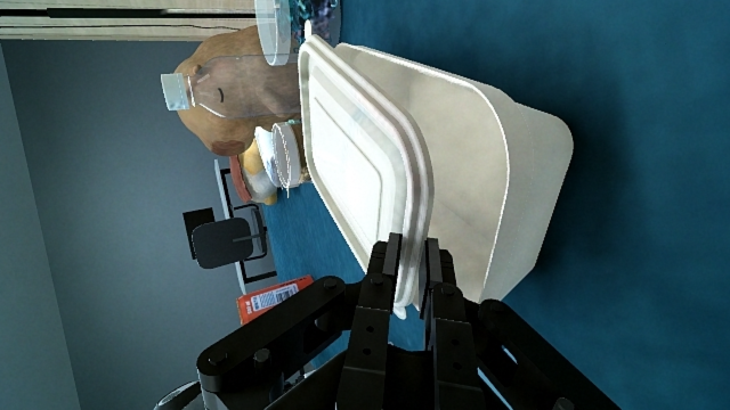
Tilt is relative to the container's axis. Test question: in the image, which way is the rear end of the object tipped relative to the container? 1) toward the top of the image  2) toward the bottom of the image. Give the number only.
2

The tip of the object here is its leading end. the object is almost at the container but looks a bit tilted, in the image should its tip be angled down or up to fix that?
its tip should be angled down.

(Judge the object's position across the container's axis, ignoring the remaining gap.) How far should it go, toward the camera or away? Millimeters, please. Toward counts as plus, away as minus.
+34.7 mm

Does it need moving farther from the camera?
No.

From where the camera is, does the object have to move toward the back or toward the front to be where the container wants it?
front

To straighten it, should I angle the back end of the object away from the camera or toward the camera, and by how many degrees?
Toward the camera, 2 degrees

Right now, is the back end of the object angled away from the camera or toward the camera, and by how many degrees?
Away from the camera, 2 degrees

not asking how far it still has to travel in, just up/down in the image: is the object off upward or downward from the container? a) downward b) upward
b

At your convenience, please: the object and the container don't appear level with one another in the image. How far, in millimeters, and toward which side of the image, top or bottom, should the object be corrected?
Toward the bottom, 12.0 mm

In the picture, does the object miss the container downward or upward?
It misses upward in the picture.

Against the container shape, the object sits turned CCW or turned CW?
CW

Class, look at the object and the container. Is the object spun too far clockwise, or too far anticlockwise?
clockwise

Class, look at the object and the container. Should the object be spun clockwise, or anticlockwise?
anticlockwise
